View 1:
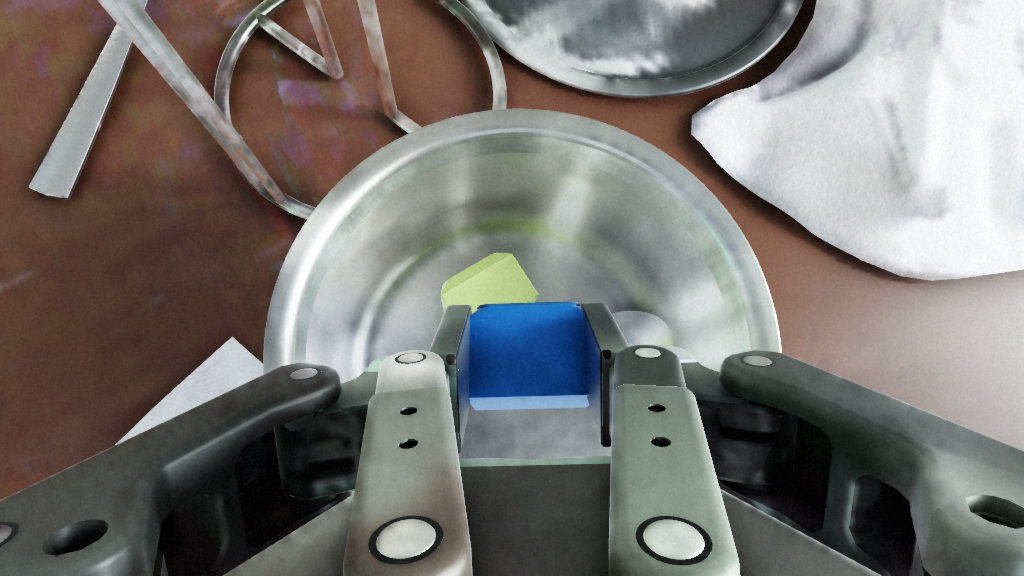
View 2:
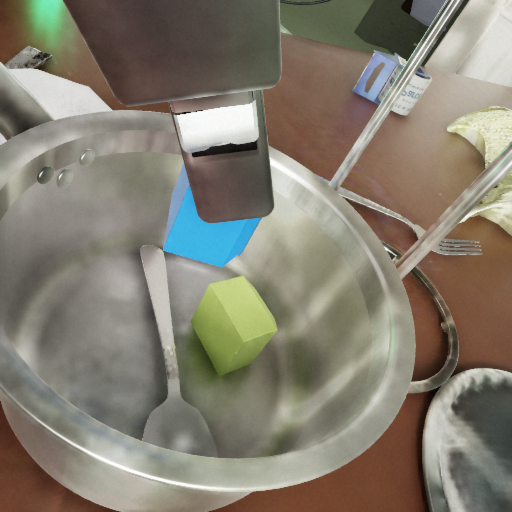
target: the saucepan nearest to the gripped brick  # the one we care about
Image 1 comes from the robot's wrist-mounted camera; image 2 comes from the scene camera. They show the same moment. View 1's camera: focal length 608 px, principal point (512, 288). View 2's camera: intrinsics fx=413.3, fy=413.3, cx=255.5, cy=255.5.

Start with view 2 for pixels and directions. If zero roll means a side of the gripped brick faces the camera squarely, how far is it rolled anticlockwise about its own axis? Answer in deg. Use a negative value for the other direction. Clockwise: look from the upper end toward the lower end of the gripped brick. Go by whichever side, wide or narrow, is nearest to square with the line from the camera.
12
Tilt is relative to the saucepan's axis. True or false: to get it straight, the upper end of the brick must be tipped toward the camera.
True
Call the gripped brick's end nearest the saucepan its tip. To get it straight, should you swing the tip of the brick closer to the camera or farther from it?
farther
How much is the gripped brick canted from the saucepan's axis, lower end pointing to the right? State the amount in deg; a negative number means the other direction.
-1
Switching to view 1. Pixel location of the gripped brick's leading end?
(529, 372)
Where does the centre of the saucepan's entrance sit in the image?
(529, 344)
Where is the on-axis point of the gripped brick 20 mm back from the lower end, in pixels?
(529, 360)
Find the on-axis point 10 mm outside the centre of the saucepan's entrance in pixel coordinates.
(533, 339)
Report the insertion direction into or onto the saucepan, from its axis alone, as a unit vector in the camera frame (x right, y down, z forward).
[-0.07, 0.24, 0.97]
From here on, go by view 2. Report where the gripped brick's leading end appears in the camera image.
(198, 229)
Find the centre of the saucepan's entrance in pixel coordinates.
(219, 241)
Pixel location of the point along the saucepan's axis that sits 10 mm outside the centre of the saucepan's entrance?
(229, 221)
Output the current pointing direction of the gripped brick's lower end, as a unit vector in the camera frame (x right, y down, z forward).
[-0.41, 0.70, 0.58]
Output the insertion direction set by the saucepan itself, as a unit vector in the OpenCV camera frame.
[-0.38, 0.65, 0.66]
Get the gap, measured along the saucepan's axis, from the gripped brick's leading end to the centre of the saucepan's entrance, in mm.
2
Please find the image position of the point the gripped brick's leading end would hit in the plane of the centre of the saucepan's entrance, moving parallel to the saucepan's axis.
(196, 234)
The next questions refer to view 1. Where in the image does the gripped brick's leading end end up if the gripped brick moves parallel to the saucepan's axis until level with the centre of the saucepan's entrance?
(528, 372)
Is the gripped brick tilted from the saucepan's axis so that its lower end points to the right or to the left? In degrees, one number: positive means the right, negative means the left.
6
